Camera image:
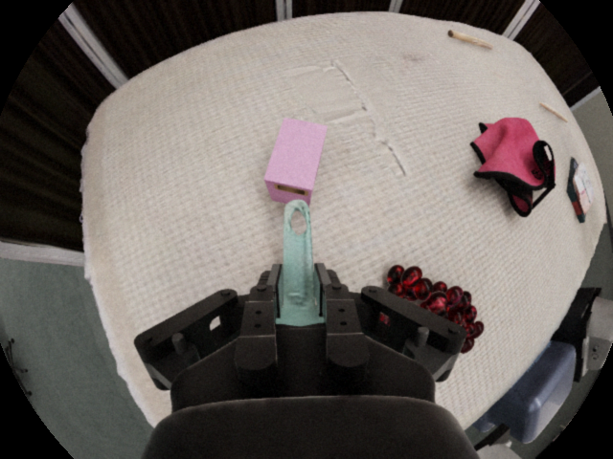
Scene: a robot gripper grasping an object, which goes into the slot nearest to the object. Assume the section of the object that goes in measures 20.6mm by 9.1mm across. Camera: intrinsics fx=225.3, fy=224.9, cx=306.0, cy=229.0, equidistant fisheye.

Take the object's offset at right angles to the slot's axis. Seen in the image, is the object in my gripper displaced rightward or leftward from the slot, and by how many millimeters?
Rightward, 6.3 mm
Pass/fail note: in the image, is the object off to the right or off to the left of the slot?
Off to the right
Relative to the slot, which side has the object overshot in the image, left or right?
Right
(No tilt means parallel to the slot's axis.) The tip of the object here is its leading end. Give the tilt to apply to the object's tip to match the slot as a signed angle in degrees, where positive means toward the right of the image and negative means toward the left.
+15°
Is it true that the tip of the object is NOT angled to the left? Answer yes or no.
no
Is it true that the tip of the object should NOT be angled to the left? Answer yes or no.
yes
